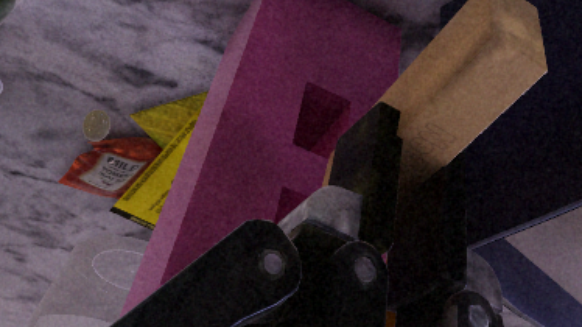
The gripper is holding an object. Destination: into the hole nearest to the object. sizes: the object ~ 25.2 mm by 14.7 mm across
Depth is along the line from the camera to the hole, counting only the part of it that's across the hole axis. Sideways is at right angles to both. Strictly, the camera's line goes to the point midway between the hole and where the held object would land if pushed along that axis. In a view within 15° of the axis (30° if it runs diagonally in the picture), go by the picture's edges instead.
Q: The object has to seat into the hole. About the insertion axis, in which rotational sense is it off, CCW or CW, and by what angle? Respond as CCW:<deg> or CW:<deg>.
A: CW:6

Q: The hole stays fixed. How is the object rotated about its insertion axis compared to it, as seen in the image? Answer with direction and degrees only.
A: clockwise 6 degrees

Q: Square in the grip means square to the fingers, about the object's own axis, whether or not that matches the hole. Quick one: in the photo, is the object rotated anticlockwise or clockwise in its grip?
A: It's rotated clockwise in its grip.

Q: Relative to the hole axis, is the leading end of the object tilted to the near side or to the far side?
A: near side

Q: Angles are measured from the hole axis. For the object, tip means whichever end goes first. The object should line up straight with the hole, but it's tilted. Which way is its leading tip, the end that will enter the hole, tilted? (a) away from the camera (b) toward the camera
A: b

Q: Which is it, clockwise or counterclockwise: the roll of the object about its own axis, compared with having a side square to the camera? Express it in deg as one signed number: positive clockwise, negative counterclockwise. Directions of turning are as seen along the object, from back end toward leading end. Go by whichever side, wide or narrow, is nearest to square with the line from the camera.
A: -25

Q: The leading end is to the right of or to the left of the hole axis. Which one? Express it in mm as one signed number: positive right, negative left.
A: 0.2

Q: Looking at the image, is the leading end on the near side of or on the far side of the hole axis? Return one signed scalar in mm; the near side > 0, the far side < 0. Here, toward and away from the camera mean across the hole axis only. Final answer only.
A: -3.4

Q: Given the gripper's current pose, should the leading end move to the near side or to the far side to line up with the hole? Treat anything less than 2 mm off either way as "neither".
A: near side

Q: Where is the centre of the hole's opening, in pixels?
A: (301, 239)

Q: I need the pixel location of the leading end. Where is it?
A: (343, 198)

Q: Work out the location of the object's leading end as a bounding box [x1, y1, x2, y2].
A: [311, 153, 371, 247]

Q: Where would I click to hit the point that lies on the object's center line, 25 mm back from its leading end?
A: (392, 148)

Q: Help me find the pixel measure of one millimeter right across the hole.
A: 3.4

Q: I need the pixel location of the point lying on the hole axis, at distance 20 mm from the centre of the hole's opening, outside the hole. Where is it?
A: (333, 207)

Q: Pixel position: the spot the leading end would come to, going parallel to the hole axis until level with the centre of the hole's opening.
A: (308, 233)
